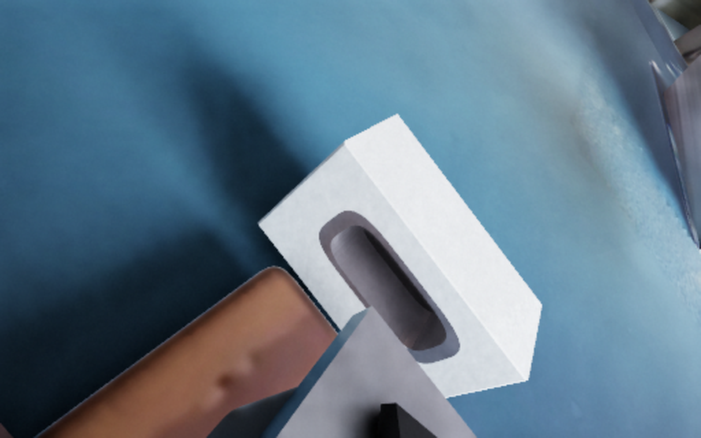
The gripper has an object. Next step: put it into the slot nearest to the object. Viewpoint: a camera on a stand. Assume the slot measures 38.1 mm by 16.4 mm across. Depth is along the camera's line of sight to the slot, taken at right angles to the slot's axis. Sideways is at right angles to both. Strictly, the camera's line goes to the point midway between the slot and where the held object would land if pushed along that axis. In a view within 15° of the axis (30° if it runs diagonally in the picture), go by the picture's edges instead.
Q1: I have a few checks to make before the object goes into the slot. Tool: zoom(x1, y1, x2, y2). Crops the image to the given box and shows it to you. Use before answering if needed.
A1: zoom(130, 48, 520, 438)
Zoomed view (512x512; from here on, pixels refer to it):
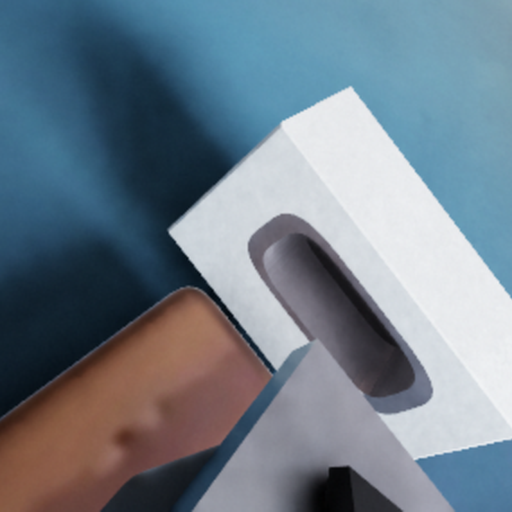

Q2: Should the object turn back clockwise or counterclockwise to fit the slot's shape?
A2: counterclockwise

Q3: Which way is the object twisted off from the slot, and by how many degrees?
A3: Clockwise, 2°

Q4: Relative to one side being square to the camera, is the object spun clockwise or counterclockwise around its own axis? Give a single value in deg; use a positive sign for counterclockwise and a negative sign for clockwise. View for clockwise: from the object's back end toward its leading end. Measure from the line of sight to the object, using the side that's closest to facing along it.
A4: -12

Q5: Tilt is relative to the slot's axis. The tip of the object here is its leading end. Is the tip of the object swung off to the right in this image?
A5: Yes.

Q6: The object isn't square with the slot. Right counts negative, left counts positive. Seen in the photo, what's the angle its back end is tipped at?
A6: 2°

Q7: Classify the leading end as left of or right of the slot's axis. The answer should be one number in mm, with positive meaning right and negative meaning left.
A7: -12.1

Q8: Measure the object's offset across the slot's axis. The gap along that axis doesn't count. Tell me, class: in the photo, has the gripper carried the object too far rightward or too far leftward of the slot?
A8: It has carried it too far leftward.

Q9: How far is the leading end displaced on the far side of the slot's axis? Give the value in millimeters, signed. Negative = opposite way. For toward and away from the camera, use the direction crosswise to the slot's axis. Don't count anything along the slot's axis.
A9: 22.5

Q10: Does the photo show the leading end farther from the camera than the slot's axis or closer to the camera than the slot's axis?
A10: Farther

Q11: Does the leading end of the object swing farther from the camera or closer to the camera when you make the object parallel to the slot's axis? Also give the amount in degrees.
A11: Farther, 12°
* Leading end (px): [237, 343]
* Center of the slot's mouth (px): [336, 318]
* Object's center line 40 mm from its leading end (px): [85, 495]
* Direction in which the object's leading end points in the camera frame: [0.59, -0.51, 0.62]
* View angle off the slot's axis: 43°
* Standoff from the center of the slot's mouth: 3.2 mm
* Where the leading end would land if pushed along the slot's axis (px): [245, 334]
